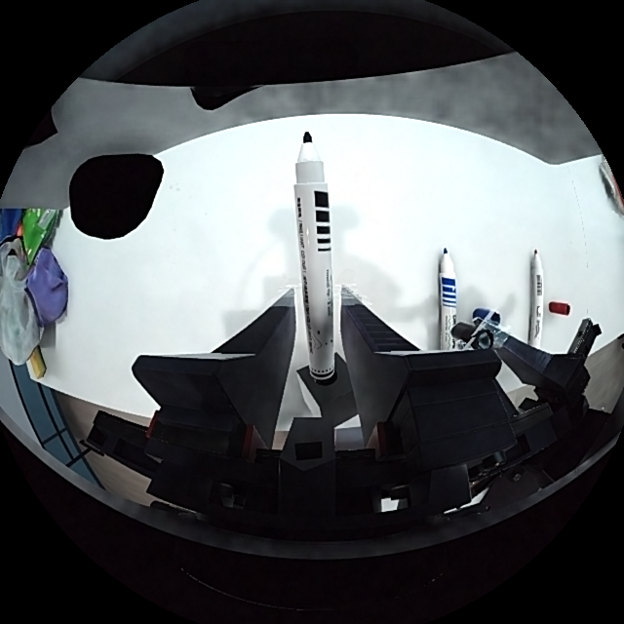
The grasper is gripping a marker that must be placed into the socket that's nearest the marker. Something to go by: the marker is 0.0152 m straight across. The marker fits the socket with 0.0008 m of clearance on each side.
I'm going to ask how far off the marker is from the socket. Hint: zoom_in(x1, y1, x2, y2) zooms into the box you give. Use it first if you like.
zoom_in(270, 300, 400, 430)
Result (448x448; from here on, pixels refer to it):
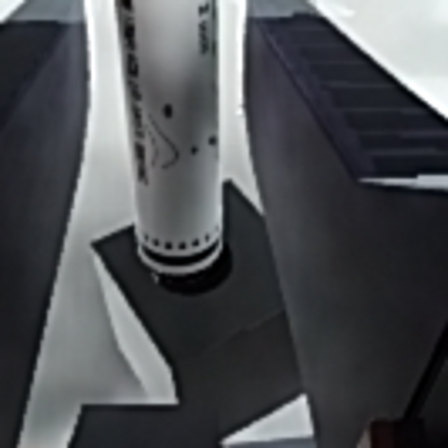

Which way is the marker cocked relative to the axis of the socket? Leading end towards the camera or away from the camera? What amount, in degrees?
Towards, 4°

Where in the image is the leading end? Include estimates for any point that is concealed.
(180, 261)

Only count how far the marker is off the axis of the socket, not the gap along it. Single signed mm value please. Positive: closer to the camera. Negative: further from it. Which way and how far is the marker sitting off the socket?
8.7

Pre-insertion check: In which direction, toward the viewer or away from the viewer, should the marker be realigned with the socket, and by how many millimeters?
Away from the viewer, 8.7 mm

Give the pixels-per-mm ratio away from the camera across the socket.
3.8

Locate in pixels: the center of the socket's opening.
(192, 262)

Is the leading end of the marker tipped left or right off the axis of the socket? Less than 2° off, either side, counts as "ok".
Left

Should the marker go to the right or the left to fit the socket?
It should go to the right.

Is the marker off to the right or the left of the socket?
It's off to the left.

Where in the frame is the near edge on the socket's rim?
(197, 294)

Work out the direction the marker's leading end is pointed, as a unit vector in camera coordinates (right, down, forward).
[0.06, 0.85, 0.52]

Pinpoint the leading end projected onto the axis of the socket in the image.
(187, 225)

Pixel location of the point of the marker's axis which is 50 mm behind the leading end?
(167, 30)

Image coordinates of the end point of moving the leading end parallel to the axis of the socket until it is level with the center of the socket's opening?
(186, 297)

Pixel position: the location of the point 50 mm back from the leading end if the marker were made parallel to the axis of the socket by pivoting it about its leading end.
(147, 44)

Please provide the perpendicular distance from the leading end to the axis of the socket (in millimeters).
8.9 mm
